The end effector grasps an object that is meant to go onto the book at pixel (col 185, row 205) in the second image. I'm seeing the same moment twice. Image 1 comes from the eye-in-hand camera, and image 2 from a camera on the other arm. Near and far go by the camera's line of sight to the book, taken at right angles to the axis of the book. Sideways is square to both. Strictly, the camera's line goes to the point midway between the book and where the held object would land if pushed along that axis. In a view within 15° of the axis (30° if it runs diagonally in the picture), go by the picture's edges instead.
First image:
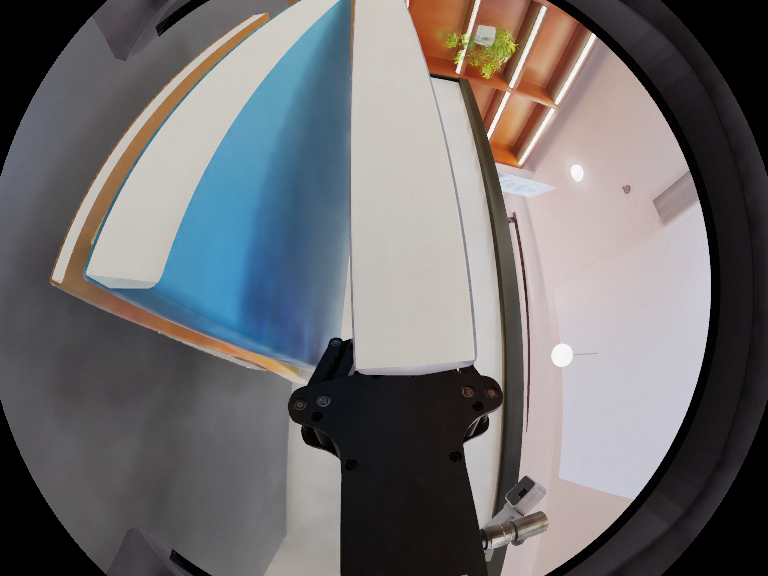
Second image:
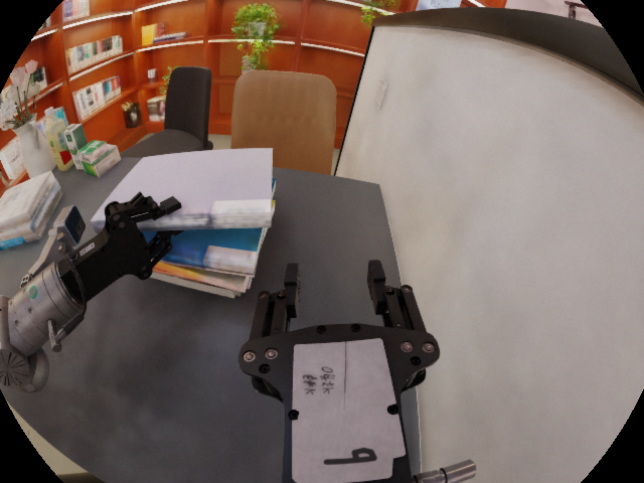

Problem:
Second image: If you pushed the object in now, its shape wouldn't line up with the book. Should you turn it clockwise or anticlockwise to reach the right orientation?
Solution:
Turn it clockwise.
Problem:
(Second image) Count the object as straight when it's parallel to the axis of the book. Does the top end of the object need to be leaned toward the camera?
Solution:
Yes
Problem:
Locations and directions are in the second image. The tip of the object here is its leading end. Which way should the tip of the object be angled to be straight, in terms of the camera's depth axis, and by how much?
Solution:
Away from the camera, 7.2°
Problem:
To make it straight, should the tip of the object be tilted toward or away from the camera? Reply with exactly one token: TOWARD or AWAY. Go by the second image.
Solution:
AWAY
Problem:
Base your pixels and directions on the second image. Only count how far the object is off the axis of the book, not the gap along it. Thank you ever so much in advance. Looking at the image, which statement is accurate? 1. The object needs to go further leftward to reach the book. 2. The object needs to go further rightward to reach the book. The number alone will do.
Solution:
1
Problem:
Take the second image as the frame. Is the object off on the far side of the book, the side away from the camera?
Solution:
Yes
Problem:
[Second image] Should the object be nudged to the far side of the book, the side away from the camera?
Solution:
No
